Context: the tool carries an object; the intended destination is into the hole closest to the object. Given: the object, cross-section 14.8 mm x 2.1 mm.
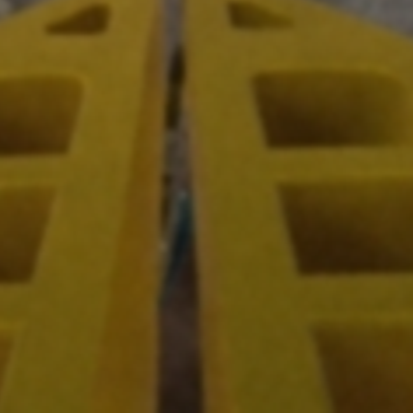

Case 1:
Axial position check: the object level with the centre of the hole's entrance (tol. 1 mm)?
No

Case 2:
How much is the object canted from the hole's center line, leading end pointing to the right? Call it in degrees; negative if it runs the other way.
1

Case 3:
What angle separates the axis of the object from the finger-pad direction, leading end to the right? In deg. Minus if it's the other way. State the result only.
-6

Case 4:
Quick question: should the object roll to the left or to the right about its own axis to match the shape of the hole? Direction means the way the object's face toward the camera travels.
Left

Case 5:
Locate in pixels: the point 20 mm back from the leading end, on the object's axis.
(173, 131)

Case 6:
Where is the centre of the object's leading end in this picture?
(160, 261)

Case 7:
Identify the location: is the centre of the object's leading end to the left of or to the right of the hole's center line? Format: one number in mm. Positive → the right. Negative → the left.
1

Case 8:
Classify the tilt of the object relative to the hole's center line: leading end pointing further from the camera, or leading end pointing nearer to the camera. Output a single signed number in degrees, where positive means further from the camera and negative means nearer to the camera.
-1

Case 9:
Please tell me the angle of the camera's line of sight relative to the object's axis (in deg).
33

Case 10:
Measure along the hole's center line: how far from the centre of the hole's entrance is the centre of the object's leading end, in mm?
3 mm

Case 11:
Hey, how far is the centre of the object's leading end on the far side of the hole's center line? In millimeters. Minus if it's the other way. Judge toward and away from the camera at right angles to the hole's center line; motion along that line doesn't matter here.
-1

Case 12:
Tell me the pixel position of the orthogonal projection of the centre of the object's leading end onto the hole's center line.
(155, 255)

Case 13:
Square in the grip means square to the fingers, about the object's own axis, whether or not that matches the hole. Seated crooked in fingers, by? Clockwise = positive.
+14°

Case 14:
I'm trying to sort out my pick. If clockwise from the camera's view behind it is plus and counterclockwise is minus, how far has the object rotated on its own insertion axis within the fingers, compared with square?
14°

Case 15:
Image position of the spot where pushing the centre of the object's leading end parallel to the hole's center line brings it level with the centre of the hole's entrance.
(158, 278)
